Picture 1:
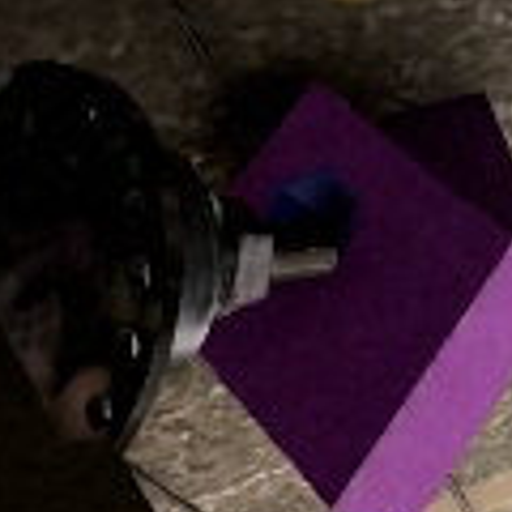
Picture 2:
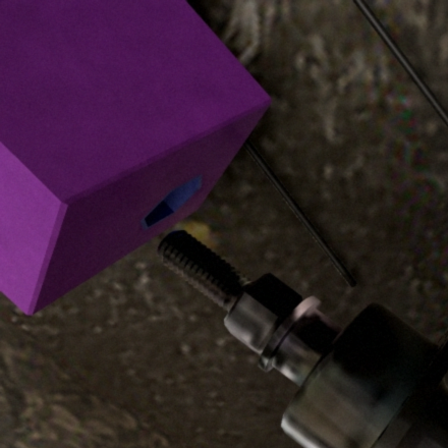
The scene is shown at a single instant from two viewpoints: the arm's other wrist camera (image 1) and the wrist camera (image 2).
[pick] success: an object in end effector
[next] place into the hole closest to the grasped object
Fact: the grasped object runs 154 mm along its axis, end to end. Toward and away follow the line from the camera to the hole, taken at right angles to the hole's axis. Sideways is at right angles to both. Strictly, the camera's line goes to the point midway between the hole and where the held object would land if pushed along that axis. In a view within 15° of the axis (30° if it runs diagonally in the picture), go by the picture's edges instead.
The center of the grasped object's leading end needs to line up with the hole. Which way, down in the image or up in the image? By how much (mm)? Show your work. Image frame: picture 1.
Leading end at [320, 248], hole at [310, 219]
Gap along the axis ≈ 6.6 mm
Pushed straight in, it lands at [338, 260]
Its miss has a component of 44.2 px down in the image
Scale that way ≈ 6.91 px/mm
Offset = 44.2 / 6.91 = 6.4 mm
So: 6.4 mm up
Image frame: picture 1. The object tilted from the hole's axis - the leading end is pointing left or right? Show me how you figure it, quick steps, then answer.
Leading end at [320, 248]
50 mm back along its center line: [50, 270]
If it were straight, that would be at [134, 127]
The difference has a component of 77.7 px left
At about 7.92 px/mm, that's 77.7 / 7.92 = 9.8 mm
Its rear end leans asin(9.8 / 50) = 11° that way, so its leading end points right
So: Right
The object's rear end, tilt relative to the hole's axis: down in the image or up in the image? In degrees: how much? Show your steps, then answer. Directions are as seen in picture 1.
Leading end at [320, 248]
50 mm back along its center line: [50, 270]
If it were straight, that would be at [134, 127]
The difference has a component of 126.0 px down in the image
At about 9.57 px/mm, that's 126.0 / 9.57 = 13.2 mm
Its rear end leans asin(13.2 / 50) = 15° that way, so its leading end points up in the image
So: 15° down
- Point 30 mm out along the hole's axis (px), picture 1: [216, 155]
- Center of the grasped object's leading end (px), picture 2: [169, 243]
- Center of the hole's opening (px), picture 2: [172, 202]
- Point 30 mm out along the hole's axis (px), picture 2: [276, 310]
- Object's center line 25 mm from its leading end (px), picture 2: [272, 320]
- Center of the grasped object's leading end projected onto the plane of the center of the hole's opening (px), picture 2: [143, 217]
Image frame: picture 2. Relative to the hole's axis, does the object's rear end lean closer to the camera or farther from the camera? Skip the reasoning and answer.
Closer
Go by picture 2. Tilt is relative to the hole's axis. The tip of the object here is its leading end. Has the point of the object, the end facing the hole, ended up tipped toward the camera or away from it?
Away from it
